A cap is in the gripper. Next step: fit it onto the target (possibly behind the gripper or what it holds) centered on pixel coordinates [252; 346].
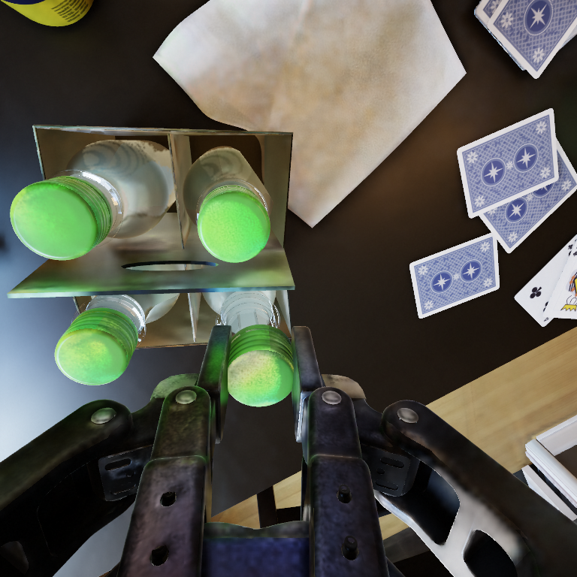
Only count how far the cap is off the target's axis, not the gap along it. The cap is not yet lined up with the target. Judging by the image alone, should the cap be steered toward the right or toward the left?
Toward the left
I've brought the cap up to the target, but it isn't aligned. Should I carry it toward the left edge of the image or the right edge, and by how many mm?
The left edge, 3 mm
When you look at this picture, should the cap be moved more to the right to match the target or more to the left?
left
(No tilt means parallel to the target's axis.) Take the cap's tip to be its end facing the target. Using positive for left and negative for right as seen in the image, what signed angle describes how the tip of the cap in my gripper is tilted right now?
-5°
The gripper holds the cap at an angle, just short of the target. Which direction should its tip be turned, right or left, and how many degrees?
Left, 5 degrees
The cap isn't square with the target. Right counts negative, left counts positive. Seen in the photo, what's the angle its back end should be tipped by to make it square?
-5°
